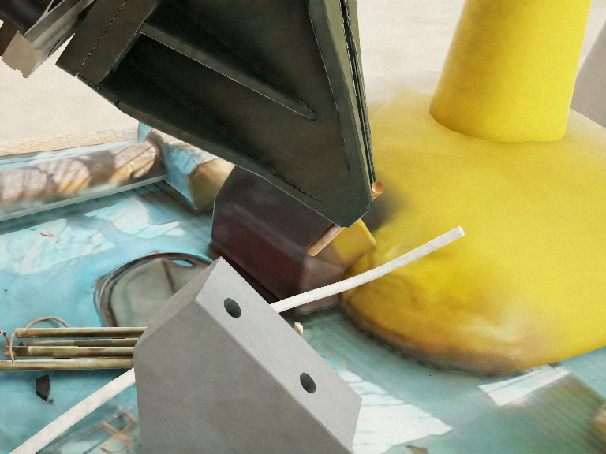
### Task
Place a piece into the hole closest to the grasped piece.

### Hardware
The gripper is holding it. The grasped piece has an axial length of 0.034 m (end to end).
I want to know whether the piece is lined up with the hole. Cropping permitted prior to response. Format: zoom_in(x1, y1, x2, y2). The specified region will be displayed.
zoom_in(160, 200, 350, 390)
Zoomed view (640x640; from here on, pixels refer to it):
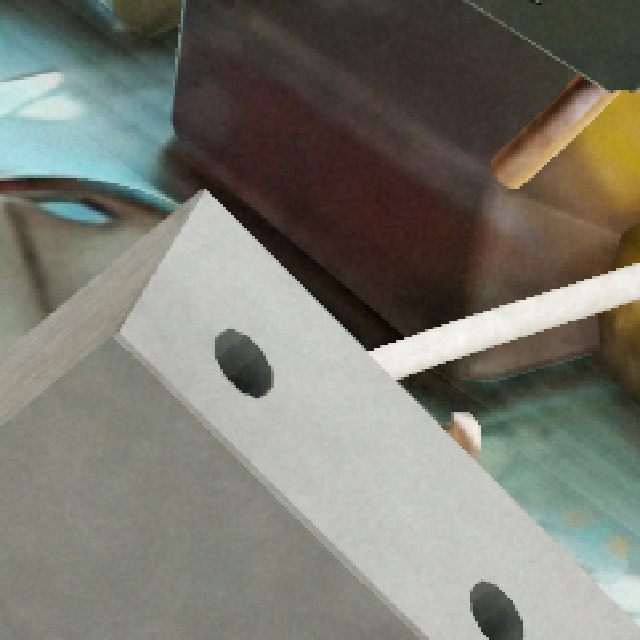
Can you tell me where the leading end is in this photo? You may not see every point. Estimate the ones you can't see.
[506, 172]
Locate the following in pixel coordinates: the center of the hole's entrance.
[243, 363]
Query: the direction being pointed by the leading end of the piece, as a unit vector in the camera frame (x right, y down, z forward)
[-0.56, 0.56, 0.62]
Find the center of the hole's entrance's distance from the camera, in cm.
26.7 cm
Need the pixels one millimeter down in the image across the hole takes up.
11.3
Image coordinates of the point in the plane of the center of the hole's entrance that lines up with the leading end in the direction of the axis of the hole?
[284, 347]
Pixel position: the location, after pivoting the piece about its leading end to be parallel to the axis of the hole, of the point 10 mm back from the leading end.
[590, 106]
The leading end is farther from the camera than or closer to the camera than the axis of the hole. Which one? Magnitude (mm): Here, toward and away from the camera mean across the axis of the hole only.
7.3 mm farther
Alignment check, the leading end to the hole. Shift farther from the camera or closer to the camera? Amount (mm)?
7.3 mm closer
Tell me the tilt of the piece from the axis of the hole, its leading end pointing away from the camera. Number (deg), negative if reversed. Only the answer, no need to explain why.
+14
